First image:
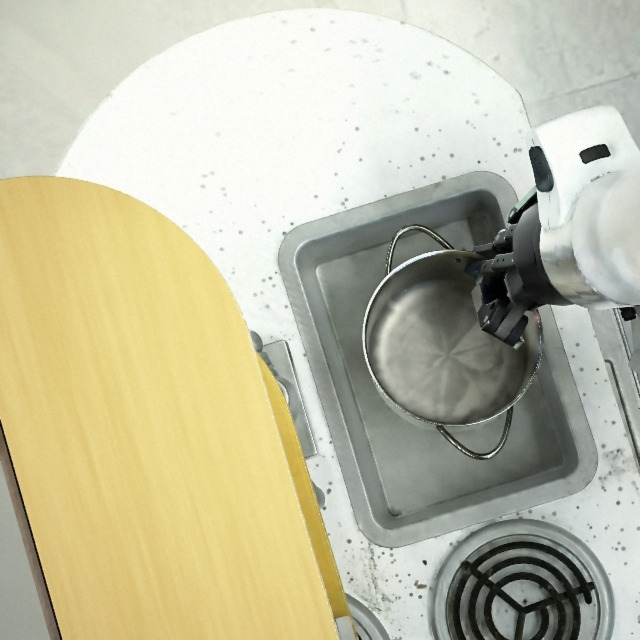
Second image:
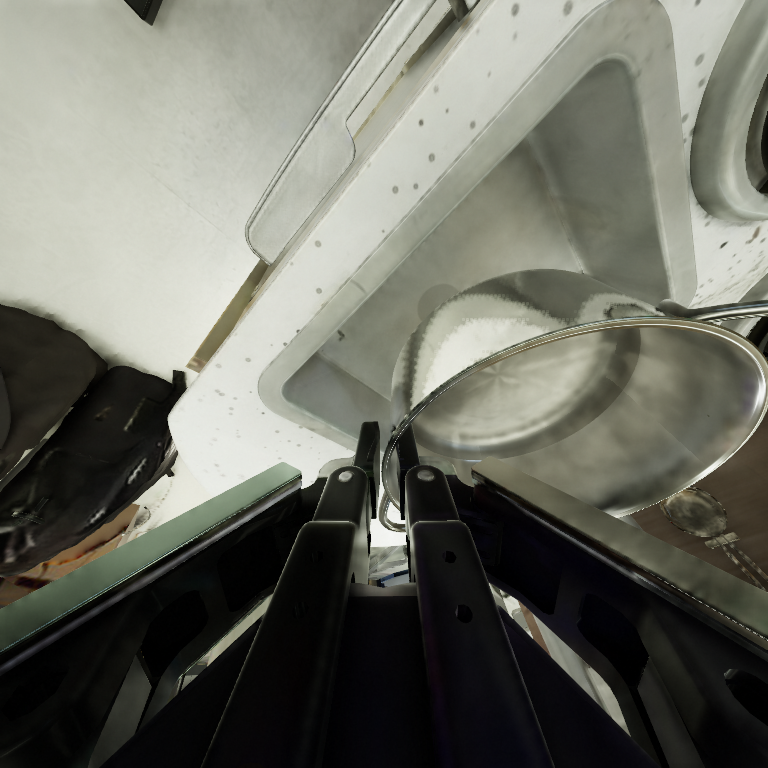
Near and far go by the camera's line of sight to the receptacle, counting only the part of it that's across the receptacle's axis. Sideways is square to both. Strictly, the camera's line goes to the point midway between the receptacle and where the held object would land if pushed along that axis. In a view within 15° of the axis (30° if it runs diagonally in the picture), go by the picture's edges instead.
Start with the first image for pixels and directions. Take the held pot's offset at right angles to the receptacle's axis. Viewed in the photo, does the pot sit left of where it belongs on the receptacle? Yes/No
No
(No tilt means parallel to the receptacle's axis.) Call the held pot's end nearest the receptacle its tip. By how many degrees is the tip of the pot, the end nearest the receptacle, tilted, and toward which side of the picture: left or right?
3° to the left
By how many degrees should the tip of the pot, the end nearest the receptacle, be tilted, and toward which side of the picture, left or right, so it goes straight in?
3° to the right
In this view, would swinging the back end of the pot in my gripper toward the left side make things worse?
No
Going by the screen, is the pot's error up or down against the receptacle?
The error is down on the screen.
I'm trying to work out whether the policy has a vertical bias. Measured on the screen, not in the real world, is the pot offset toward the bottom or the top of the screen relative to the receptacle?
Bottom
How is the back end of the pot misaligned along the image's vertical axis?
Tilted up
